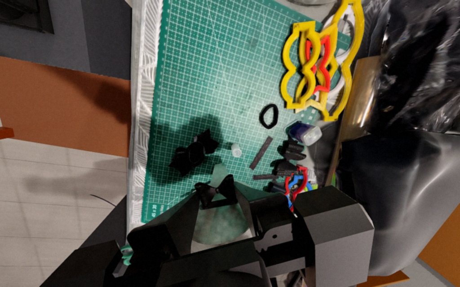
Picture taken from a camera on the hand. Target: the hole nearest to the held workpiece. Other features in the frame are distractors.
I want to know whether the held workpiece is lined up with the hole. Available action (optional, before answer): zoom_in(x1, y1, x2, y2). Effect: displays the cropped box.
zoom_in(180, 140, 280, 240)
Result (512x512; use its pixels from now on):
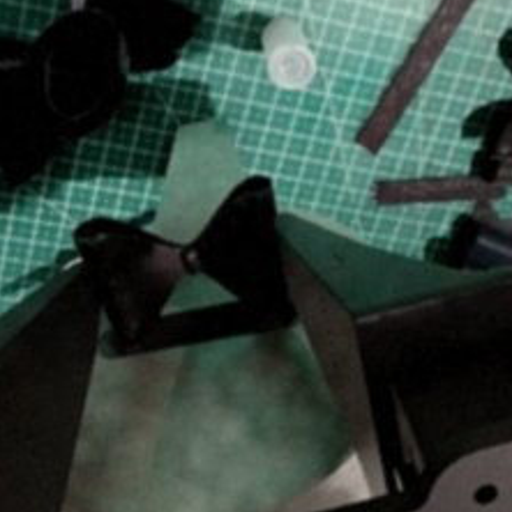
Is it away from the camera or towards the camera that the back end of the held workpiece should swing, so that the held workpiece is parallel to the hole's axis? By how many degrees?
Towards, 2.9°
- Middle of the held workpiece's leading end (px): (204,319)
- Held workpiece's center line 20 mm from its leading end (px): (186,253)
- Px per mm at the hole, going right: 4.1
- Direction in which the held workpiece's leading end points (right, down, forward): [0.20, 0.93, 0.30]
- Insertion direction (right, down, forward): [0.16, 0.92, 0.34]
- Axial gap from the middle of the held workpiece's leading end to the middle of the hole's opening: 1.5 mm
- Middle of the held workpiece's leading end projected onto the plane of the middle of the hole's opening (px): (205,324)
